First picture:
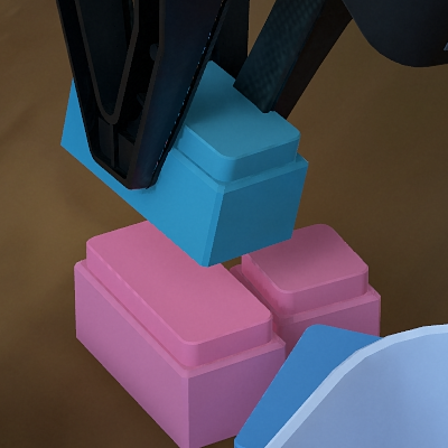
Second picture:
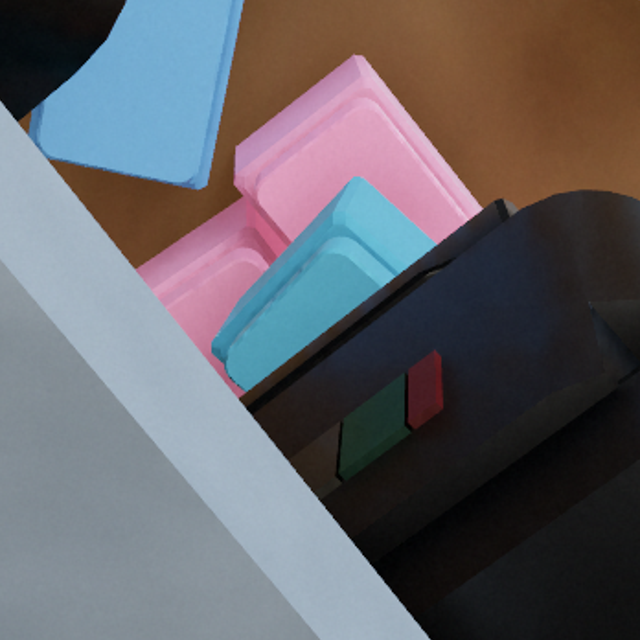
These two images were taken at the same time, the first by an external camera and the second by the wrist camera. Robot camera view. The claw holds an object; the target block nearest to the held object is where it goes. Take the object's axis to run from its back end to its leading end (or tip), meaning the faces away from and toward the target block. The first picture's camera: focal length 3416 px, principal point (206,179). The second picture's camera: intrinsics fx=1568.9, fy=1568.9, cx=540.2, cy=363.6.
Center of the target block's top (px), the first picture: (178,277)
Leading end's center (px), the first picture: (174,190)
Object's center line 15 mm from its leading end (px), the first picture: (189,117)
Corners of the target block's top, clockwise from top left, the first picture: (80,239), (170,211), (279,316), (186,346)
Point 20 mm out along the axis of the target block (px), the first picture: (177,177)
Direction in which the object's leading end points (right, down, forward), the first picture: [-0.17, 0.81, 0.55]
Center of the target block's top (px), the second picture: (409,270)
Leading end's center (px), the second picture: (434,361)
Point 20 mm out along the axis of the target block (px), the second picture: (428,325)
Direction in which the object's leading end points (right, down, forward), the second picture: [0.01, -0.33, 0.94]
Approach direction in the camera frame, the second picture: [-0.17, -0.34, 0.92]
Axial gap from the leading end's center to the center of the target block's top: 13 mm
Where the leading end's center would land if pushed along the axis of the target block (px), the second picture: (422,322)
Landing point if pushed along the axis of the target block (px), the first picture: (175,256)
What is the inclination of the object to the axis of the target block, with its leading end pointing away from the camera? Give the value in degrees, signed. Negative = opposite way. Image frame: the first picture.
2.4
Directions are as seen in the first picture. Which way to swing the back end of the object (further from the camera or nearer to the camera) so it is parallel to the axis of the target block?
Further
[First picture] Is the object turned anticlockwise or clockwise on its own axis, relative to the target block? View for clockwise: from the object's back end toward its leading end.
Anticlockwise
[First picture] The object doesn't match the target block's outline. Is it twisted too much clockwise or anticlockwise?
anticlockwise
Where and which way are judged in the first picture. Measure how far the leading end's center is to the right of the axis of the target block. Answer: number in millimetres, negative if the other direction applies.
0
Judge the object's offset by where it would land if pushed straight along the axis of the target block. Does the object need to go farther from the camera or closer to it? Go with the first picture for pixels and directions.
Closer to the camera, by 7 mm.
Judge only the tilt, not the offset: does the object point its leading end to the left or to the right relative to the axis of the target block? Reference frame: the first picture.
Left
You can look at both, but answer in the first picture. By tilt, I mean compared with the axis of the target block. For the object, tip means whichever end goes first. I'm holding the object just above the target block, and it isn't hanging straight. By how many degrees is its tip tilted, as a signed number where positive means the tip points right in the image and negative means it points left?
-10.1°
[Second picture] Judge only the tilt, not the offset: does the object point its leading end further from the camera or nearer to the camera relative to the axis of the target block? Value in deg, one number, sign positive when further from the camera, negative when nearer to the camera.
3.9
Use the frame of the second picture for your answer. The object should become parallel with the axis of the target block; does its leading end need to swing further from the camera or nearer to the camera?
Nearer
